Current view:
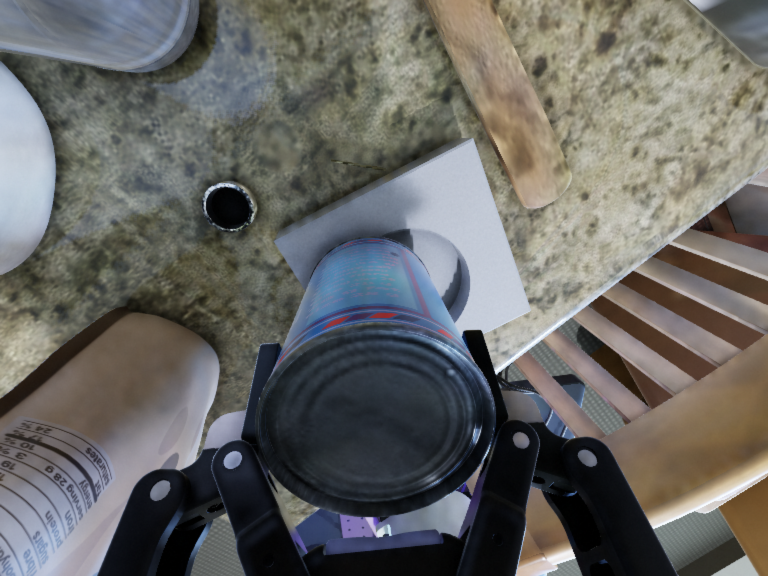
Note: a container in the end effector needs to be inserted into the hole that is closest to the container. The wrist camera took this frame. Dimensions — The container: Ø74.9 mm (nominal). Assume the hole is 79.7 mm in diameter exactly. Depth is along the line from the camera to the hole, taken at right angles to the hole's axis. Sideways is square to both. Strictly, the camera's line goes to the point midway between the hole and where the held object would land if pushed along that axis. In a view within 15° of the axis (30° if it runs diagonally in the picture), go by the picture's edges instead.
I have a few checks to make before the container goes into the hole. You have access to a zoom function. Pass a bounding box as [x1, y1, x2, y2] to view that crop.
[220, 150, 610, 540]
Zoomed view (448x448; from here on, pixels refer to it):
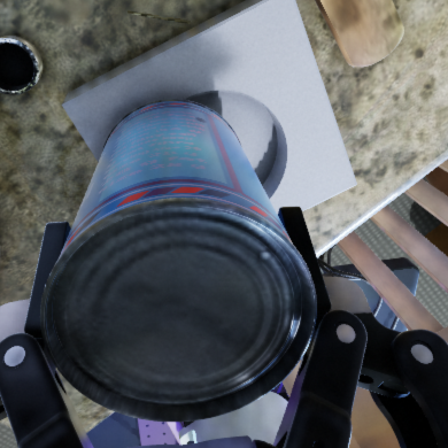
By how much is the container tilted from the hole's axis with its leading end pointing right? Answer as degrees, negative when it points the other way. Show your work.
Leading end at (173, 168)
50 mm back along its center line: (175, 215)
If it were straight, that would be at (186, 216)
The difference has a component of 9.1 px left
At about 2.42 px/mm, that's 9.1 / 2.42 = 3.8 mm
Its rear end leans asin(3.8 / 50) = 4° that way, so its leading end points right
Answer: 4
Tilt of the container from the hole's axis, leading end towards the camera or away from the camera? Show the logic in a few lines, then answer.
If it were straight, the container would be seen about 24° from end-on
It's seen about 22° from end-on
Its rear end leans 24 - 22 = 2° towards the camera, so its leading end points away from the camera
Answer: Away
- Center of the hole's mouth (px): (216, 163)
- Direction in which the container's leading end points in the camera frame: [-0.05, -0.36, 0.93]
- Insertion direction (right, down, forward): [-0.14, -0.37, 0.92]
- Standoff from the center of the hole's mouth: 3.5 mm
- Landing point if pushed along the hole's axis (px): (172, 166)
